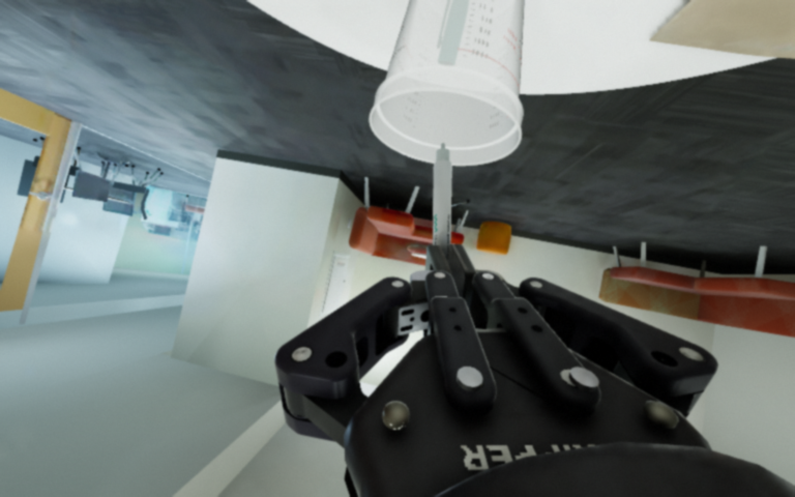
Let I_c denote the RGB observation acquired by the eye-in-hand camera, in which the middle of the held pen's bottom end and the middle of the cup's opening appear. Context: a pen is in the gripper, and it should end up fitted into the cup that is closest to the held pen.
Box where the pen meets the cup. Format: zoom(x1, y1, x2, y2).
zoom(290, 0, 550, 260)
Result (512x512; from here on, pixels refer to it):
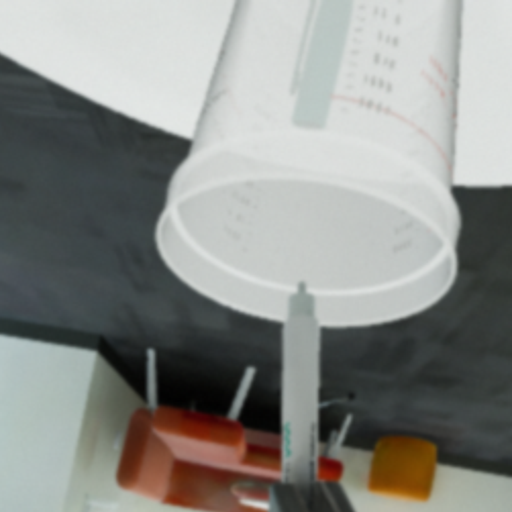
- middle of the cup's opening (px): [299, 269]
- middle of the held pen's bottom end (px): [301, 281]
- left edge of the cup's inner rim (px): [161, 249]
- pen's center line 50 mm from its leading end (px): [299, 423]
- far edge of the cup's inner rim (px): [290, 322]
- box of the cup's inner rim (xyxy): [160, 180, 450, 325]
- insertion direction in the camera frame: [0.19, -0.98, 0.06]
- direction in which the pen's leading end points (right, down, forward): [0.04, -0.98, 0.20]
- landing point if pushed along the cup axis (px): [302, 280]

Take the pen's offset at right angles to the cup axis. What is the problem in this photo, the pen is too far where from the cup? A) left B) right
B

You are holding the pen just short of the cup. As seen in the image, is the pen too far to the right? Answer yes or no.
Yes

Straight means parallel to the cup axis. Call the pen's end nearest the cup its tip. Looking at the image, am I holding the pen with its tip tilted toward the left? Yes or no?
Yes

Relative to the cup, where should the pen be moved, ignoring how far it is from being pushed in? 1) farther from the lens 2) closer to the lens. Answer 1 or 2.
2

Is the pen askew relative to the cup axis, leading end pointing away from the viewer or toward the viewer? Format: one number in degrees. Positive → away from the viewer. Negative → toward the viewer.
7

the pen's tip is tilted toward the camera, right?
no
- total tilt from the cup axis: 11°
